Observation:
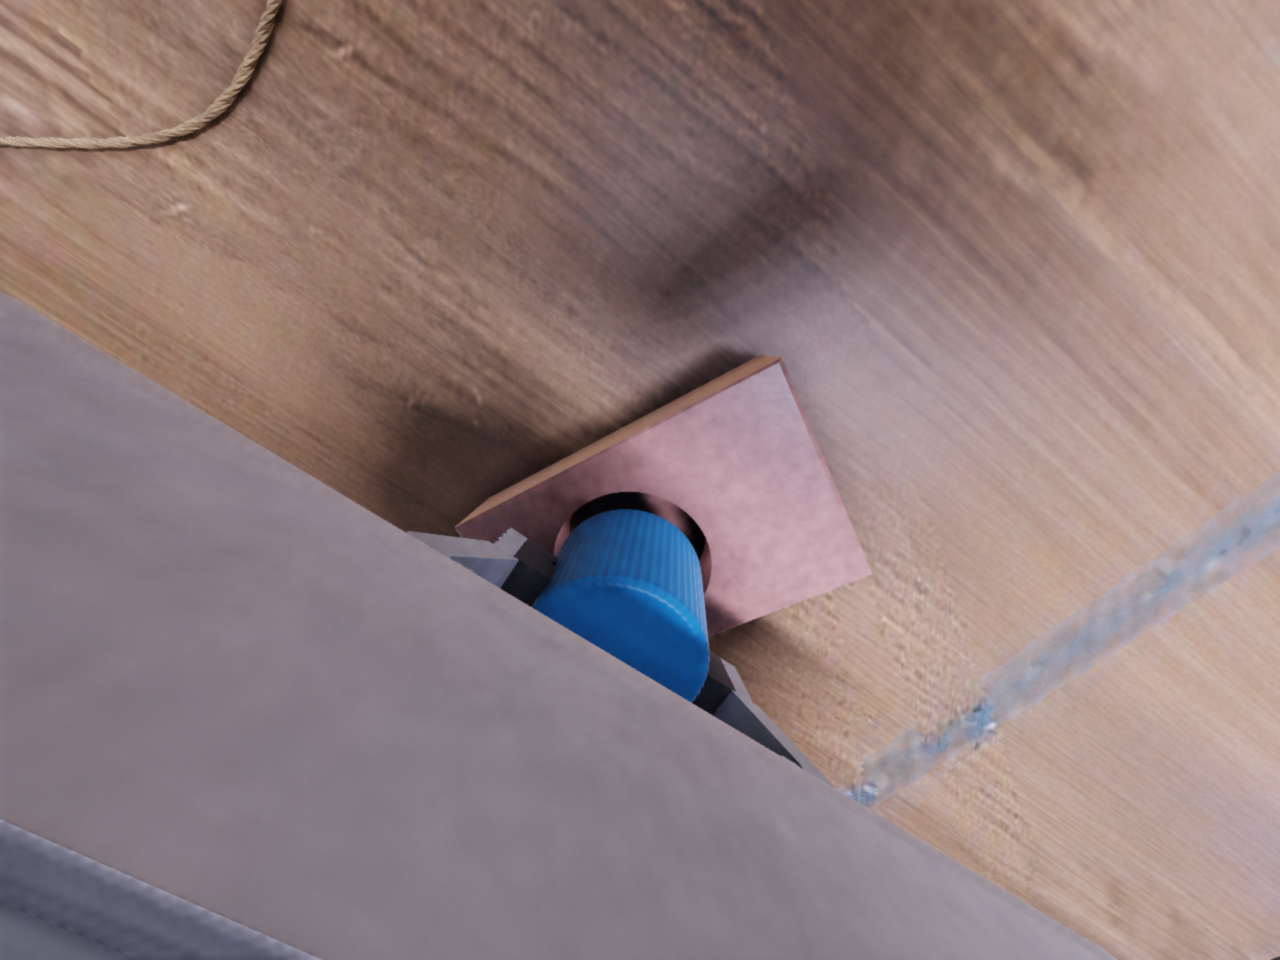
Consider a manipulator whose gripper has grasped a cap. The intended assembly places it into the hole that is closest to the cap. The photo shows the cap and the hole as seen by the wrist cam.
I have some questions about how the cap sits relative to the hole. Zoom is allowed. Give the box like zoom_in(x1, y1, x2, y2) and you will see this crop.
zoom_in(460, 440, 740, 720)
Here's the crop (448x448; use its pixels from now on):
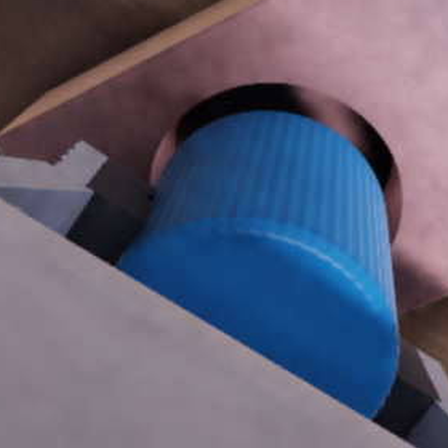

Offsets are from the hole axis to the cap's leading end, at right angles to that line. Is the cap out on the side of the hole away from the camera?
Yes

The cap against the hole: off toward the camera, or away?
away
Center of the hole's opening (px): [274, 201]
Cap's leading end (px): [269, 216]
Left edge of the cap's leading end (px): [156, 196]
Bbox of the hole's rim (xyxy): [149, 82, 402, 307]
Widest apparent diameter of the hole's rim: 254 px
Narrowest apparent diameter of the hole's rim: 222 px
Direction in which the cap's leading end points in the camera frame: [0.07, -0.33, 0.94]
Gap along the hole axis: 2.1 mm
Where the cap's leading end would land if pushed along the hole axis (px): [270, 210]
